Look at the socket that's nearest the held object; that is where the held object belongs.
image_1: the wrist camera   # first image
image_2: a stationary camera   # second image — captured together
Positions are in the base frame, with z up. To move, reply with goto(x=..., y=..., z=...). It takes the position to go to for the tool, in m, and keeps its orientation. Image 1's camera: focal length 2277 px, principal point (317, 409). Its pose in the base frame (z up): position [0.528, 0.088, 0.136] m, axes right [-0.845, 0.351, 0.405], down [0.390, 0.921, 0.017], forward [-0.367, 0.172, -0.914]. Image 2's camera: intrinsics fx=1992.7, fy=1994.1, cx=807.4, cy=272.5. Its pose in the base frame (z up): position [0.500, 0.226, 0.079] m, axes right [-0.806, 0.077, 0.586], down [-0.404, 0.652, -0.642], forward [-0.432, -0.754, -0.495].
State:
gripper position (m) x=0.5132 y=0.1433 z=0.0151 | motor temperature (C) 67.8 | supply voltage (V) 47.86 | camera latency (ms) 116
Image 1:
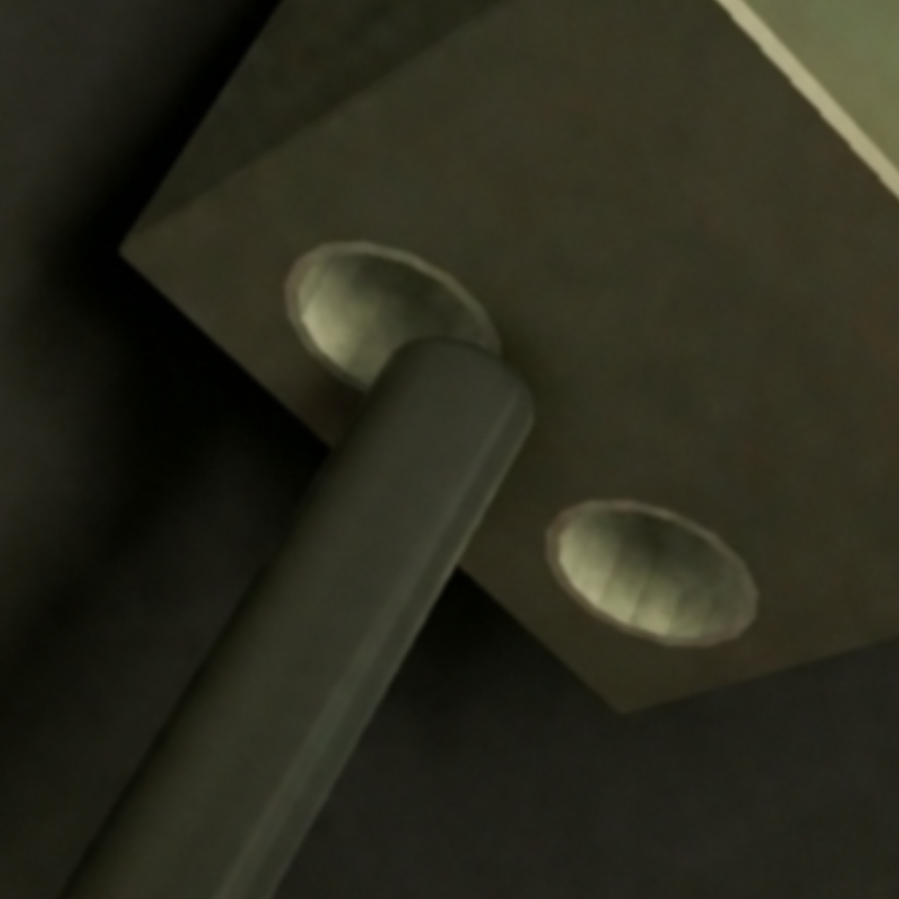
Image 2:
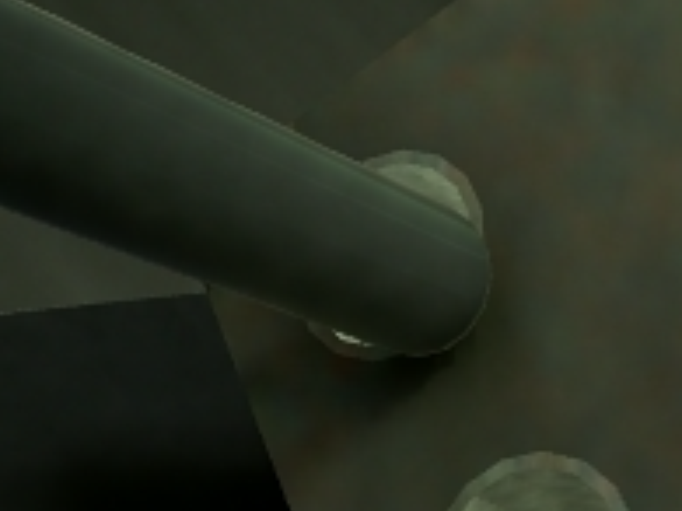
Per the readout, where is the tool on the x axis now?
0.5132 m
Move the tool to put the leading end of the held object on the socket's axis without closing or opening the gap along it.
goto(x=0.5169, y=0.1387, z=0.0124)
